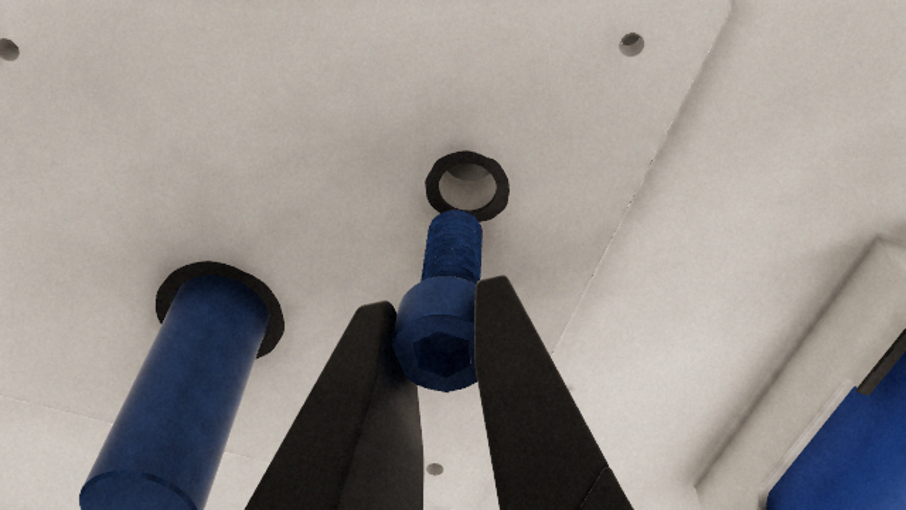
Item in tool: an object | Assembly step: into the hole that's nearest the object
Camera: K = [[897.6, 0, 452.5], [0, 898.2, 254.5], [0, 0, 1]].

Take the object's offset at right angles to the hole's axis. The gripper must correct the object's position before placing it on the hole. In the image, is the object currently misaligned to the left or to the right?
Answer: To the left
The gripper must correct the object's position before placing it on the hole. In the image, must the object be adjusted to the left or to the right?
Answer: To the right
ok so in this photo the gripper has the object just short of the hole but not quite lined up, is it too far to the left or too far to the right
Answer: too far to the left
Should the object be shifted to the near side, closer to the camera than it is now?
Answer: Yes
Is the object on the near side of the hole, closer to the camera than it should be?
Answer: No
